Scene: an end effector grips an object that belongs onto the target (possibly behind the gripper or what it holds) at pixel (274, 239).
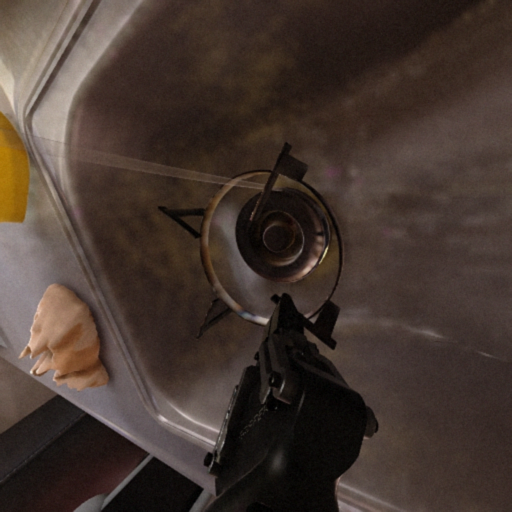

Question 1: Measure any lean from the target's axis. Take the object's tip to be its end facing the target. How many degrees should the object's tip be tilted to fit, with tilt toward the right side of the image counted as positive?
-2°

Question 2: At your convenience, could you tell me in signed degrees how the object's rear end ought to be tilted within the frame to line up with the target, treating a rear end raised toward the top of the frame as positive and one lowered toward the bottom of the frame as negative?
-5°

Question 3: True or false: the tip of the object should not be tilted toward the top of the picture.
False

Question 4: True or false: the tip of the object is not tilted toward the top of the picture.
True

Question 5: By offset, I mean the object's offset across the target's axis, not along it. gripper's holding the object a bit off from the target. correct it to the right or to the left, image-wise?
to the left

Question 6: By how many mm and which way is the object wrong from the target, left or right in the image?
8.8 mm right
